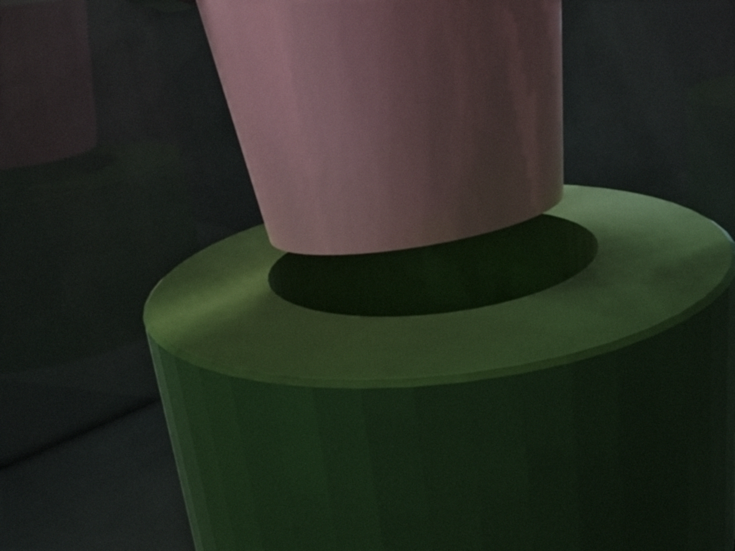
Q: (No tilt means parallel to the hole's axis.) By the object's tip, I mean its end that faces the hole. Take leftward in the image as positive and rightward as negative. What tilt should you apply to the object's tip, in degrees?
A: 3°
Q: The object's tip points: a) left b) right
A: b
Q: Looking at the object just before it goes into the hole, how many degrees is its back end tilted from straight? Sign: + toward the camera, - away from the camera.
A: -4°
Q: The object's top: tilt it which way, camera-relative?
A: Toward the camera.
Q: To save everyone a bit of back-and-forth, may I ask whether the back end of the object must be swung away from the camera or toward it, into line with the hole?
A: Toward
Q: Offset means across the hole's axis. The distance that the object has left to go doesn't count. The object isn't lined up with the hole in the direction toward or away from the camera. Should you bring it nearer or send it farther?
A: Farther
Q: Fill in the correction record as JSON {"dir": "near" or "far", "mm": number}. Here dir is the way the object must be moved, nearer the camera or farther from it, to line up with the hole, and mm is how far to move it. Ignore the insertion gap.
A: {"dir": "far", "mm": 1}
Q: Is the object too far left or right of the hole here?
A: left
